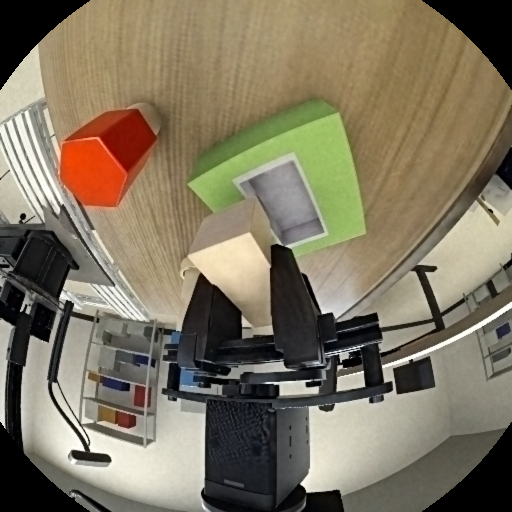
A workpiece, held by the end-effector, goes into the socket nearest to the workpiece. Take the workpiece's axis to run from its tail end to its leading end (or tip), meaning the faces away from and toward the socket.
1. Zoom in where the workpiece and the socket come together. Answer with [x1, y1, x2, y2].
[50, 20, 350, 320]
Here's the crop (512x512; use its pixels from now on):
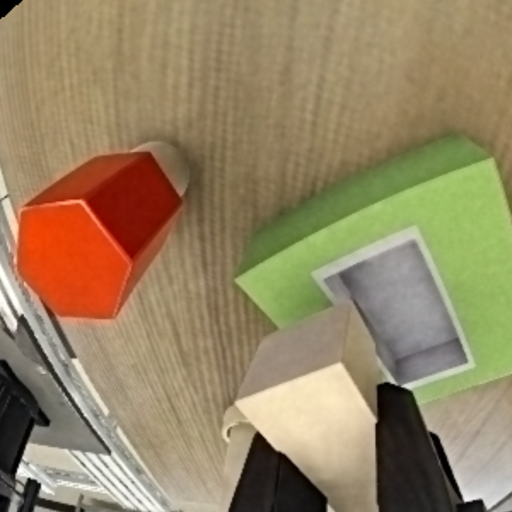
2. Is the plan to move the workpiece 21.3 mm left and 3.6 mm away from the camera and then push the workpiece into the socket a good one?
No. That move goes the wrong way. Swing the workpiece's tail end 4.3 degrees right and 11.7 degrees away from the camera, pivoting on its leading end. Move the workpiece 21.3 mm right and 3.6 mm away from the camera. Then push it straight in.
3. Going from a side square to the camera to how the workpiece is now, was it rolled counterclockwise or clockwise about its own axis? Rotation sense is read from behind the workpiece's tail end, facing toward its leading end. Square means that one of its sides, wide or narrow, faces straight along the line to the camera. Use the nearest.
Counterclockwise
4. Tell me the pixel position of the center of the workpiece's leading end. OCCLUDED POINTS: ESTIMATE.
[353, 395]
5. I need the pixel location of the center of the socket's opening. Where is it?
[406, 325]
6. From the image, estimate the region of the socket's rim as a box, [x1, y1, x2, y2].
[322, 238, 469, 386]
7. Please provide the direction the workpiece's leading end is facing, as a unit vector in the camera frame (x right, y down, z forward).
[0.08, -0.67, 0.73]
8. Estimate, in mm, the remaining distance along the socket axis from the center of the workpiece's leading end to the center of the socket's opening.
35.2 mm
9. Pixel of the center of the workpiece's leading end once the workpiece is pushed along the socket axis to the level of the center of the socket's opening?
[351, 324]
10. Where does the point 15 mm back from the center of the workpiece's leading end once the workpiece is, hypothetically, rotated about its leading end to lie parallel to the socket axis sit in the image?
[354, 435]
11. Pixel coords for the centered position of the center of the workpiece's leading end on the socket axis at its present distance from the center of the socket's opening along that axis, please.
[419, 395]
